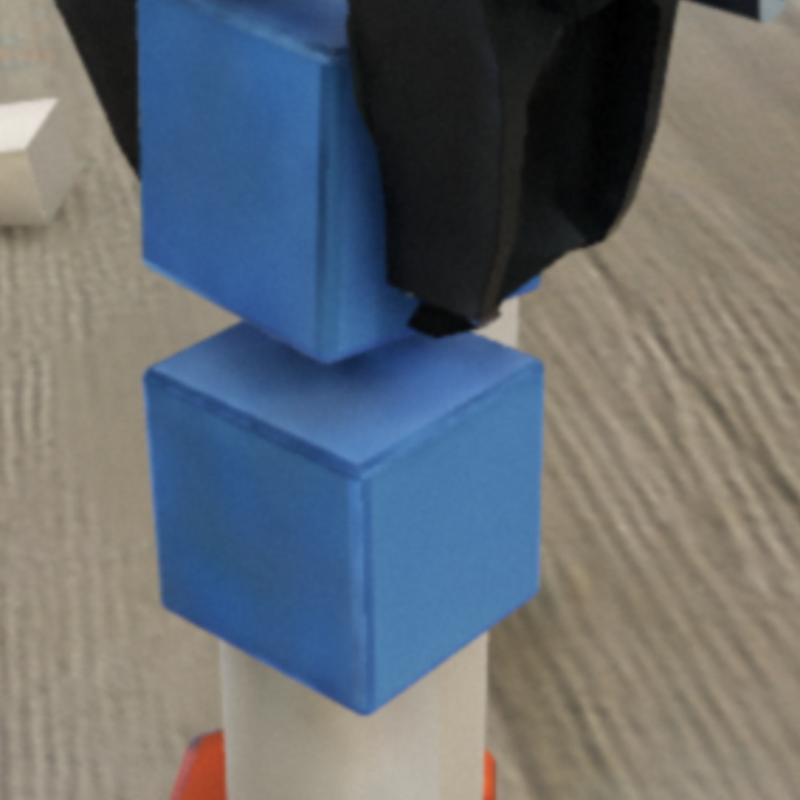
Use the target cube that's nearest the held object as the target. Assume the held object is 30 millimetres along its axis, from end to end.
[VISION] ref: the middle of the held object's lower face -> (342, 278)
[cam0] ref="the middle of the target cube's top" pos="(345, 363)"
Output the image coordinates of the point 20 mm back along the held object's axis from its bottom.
(347, 89)
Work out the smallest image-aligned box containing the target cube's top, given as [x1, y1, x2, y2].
[133, 270, 552, 474]
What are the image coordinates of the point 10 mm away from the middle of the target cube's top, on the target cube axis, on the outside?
(342, 273)
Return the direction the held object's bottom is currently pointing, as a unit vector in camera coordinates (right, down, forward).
[-0.08, 0.89, 0.45]
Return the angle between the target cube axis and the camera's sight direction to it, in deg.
61°
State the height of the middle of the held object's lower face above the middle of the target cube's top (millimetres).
5 mm
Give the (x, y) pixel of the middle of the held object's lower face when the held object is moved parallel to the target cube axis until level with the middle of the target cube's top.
(344, 325)
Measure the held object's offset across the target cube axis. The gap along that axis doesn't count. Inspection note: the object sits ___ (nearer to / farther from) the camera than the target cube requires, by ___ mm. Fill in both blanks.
Farther from, 8 mm
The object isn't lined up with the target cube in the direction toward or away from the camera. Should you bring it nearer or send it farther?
Nearer
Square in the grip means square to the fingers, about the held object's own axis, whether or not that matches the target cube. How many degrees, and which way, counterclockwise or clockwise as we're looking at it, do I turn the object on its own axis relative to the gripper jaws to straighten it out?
5 degrees counterclockwise
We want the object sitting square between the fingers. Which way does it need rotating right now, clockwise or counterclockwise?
It needs rotating counterclockwise, by 5°.
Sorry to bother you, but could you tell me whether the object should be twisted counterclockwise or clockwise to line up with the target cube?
Counterclockwise
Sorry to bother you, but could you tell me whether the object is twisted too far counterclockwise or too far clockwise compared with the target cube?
Clockwise
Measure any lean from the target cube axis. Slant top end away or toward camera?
toward
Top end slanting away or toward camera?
away
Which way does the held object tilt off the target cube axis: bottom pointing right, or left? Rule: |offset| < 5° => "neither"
neither
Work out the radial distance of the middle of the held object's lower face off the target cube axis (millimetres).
8 mm
